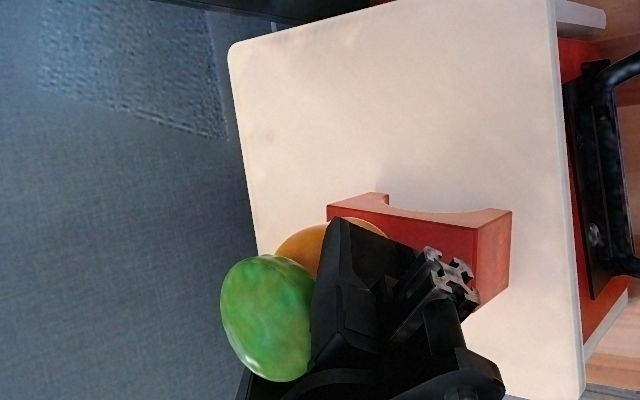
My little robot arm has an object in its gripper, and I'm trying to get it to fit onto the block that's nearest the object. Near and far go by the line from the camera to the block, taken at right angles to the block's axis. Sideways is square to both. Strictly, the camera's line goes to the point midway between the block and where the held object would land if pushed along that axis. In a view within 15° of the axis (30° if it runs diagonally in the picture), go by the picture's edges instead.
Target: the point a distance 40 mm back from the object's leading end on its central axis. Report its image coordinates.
(270, 317)
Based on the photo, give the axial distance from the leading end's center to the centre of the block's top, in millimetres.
27 mm
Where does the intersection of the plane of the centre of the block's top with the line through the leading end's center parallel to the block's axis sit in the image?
(399, 253)
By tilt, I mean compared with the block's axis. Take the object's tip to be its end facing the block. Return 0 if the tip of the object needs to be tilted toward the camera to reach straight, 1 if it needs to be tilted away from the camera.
0
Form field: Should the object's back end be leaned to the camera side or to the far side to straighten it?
The back end should be leaned 4° to the far side.
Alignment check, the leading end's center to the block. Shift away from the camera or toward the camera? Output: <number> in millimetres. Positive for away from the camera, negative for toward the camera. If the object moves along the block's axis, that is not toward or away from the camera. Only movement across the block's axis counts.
3
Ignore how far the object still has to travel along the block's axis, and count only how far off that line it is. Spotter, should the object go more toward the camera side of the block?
No
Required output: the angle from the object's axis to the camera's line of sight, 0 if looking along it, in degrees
37°
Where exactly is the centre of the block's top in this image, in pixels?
(393, 255)
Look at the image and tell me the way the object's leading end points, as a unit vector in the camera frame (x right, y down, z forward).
[0.58, -0.17, 0.79]
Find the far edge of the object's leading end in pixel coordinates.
(314, 294)
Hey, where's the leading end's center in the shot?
(354, 274)
